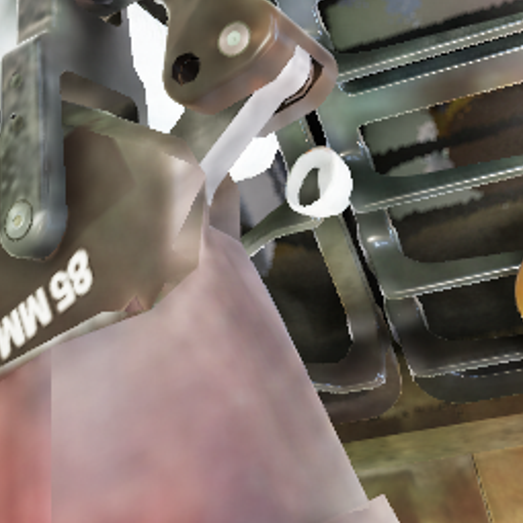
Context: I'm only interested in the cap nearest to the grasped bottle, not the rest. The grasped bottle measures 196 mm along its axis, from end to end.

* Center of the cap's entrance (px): [310, 177]
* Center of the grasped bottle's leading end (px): [253, 148]
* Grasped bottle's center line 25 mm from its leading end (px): [221, 131]
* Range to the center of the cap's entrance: 29.2 cm
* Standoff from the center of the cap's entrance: 26.2 mm
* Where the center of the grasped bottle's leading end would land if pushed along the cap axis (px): [294, 173]
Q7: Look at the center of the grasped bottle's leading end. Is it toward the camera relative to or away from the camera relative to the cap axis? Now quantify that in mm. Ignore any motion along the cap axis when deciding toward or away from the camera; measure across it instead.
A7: Away, 11.7 mm
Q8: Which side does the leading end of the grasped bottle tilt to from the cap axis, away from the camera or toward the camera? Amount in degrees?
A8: Away, 19°
